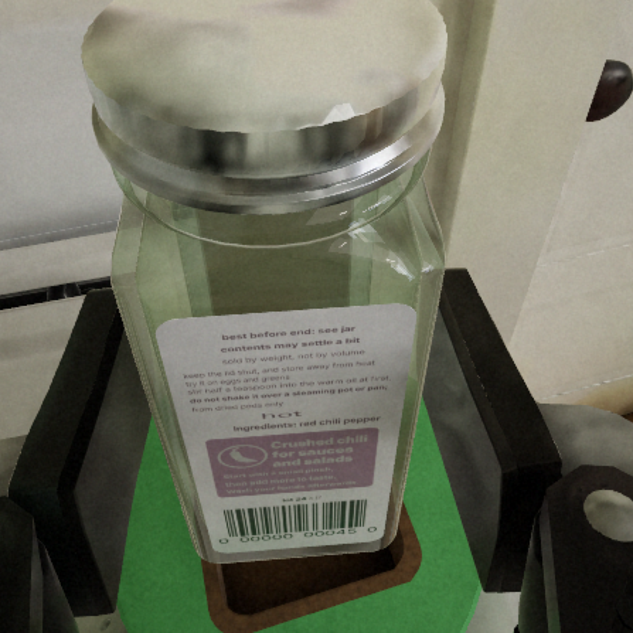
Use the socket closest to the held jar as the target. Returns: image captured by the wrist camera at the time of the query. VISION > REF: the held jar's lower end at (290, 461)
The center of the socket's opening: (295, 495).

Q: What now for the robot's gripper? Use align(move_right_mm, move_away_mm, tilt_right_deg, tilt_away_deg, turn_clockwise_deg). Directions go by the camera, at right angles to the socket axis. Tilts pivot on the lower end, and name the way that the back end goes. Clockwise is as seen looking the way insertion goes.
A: align(0.4, -0.1, -1, -1, -11)
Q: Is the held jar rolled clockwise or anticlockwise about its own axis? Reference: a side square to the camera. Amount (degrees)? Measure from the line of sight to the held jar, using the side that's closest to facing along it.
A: 0 degrees
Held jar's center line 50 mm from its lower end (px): (282, 319)
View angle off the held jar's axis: 26 degrees
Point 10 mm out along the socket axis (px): (293, 476)
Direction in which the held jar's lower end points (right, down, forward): [0.03, 0.76, 0.65]
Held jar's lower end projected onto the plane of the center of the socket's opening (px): (293, 495)
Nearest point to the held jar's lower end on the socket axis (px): (292, 461)
